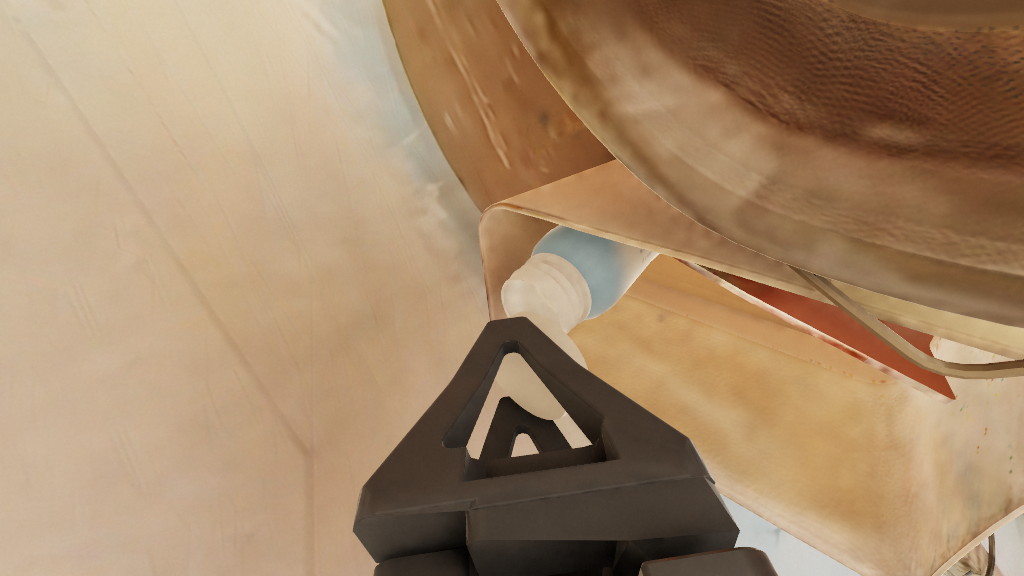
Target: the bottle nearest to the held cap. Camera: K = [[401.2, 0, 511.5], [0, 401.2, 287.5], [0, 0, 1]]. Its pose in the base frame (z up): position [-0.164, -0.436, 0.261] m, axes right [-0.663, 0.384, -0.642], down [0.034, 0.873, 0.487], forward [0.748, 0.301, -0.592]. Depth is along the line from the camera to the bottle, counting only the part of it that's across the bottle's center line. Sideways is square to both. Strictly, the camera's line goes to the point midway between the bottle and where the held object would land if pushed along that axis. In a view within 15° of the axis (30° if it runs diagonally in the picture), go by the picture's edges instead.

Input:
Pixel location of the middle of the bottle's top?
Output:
[529, 312]
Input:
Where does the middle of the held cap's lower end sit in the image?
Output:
[544, 355]
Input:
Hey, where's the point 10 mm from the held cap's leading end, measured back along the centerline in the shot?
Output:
[528, 371]
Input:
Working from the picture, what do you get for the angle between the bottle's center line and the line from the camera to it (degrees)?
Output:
53.9
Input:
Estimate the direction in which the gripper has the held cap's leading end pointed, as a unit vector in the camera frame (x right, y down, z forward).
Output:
[0.66, -0.49, 0.57]
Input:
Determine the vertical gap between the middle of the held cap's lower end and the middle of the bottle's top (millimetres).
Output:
16.9
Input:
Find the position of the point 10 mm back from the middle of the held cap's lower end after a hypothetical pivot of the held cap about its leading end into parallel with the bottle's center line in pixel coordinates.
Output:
[529, 371]
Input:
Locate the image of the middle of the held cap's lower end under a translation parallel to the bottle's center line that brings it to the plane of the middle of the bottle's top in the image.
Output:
[568, 331]
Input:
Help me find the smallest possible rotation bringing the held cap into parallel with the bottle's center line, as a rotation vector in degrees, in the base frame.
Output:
[0, -2, 0]
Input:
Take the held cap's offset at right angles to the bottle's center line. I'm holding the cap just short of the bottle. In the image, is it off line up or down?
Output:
down
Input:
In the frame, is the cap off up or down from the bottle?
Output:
down
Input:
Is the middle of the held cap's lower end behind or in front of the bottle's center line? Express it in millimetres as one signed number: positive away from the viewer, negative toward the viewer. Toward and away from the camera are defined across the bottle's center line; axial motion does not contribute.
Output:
-11.1
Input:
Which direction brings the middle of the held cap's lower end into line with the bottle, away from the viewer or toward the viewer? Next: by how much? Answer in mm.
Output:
11.1 mm away
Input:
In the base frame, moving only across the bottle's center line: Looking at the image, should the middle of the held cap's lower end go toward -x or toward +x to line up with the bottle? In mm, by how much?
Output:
18.5 mm +x
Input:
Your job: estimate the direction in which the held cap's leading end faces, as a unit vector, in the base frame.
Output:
[-0.03, 0.00, -1.00]
